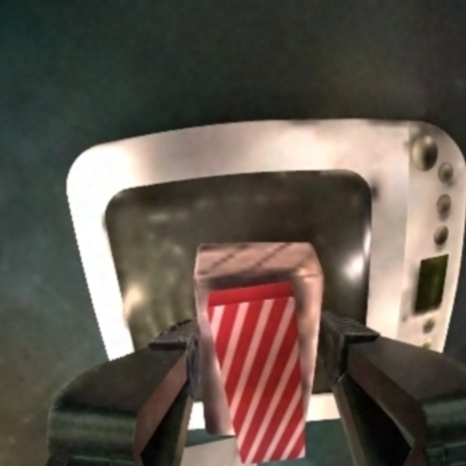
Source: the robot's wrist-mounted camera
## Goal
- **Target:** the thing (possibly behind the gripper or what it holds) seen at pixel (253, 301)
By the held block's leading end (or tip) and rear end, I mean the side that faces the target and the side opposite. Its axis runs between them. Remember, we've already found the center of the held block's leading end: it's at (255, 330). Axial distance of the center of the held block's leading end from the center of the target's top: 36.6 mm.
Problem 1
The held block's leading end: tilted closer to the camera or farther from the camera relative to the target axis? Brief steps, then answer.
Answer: If it were straight, the held block would be seen about 32° from end-on
It's seen about 37° from end-on
Its rear end leans 37 - 32 = 5° farther from the camera, so its leading end points closer to the camera
Answer: Closer

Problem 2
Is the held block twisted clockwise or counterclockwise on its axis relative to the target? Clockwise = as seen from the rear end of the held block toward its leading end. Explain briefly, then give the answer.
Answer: Across its leading end, its midline runs from (202, 331) to (306, 329)
Matched to the target, that would run from (203, 334) to (306, 326)
So it's rolled about 5° clockwise
Answer: Clockwise

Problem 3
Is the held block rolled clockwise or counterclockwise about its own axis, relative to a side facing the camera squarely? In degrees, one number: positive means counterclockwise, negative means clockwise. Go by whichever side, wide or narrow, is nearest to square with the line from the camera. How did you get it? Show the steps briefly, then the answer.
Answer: Across its leading end, its midline runs from (202, 331) to (306, 329)
Square to the camera, that would run from (203, 334) to (306, 326)
So it's rolled about 5° clockwise
Answer: -5

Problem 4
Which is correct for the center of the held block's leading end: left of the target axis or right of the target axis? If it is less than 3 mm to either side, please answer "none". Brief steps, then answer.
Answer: Leading end at (255, 330), target at (253, 301)
Gap along the axis ≈ 36.6 mm
Pushed straight on, it lands at (251, 287)
Its miss has a component of 0.9 px left
Scale that way ≈ 2.26 px/mm
Offset = 0.9 / 2.26 = 0.4 mm
Answer: none

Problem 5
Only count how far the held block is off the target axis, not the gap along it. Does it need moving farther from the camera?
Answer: Yes.

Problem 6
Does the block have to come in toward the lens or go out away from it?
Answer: out

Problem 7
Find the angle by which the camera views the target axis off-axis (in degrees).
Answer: 27°

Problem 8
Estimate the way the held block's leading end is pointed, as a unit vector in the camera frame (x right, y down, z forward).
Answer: [-0.01, -0.57, 0.82]
